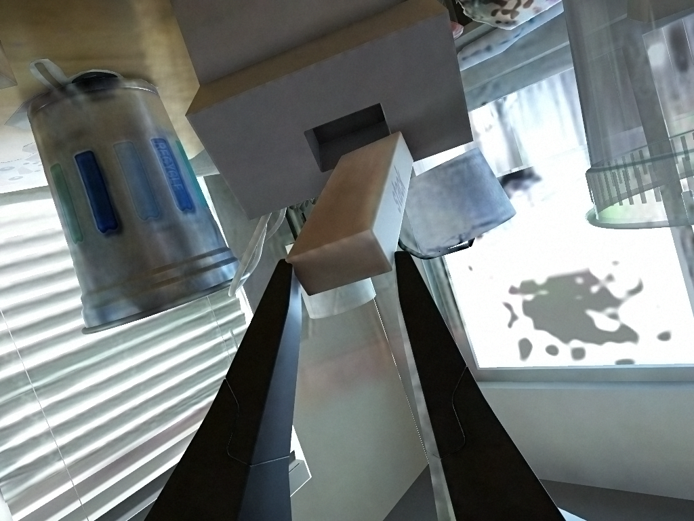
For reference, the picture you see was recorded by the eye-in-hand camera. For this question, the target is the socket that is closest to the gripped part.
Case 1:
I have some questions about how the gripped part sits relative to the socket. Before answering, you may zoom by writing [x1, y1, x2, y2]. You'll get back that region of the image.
[240, 0, 570, 330]
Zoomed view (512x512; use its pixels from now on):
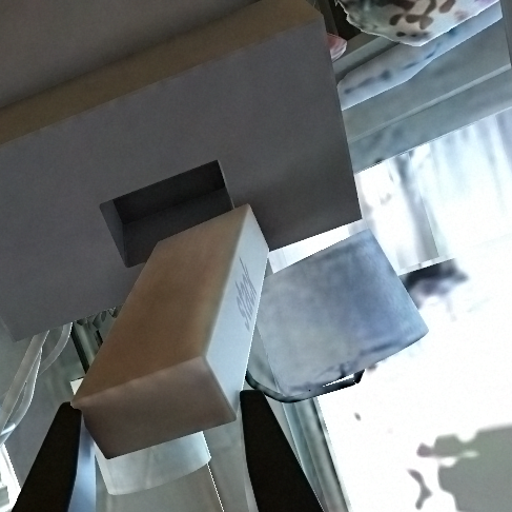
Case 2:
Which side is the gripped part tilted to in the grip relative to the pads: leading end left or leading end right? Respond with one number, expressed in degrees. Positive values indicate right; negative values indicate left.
10
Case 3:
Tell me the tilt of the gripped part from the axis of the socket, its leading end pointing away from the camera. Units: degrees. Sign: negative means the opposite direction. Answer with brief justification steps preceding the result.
Leading end at (212, 245)
50 mm back along its center line: (178, 339)
If it were straight, that would be at (244, 359)
The difference has a component of 29.8 px towards the camera
At about 4.12 px/mm, that's 29.8 / 4.12 = 7.2 mm
Its back end leans asin(7.2 / 50) = 8° that way, so its leading end points away from the camera
So: 8
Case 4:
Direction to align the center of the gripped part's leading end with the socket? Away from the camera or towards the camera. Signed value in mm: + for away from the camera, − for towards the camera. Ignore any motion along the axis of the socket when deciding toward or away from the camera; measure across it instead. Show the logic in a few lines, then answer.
Leading end at (212, 245), socket at (170, 216)
Gap along the axis ≈ 4.4 mm
Pushed straight in, it lands at (210, 238)
Its miss has a component of 31.4 px away from the camera
Scale that way ≈ 3.62 px/mm
Offset = 31.4 / 3.62 = 8.7 mm
So: -8.7
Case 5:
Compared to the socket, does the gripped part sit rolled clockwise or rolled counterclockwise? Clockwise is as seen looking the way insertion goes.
Counterclockwise
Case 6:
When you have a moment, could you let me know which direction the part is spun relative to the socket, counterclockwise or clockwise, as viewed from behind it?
Counterclockwise
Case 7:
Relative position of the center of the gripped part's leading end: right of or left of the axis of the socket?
Right
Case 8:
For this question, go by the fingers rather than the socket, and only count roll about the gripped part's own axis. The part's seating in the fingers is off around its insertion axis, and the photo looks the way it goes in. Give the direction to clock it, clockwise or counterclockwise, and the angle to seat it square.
clockwise, 22°
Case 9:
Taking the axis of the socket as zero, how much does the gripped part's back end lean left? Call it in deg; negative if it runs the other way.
14
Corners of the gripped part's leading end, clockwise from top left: (156, 241), (249, 201), (270, 250), (179, 286)
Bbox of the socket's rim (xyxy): [98, 158, 240, 268]
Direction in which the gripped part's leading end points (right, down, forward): [0.19, -0.55, 0.82]
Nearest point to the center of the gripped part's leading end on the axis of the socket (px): (172, 223)
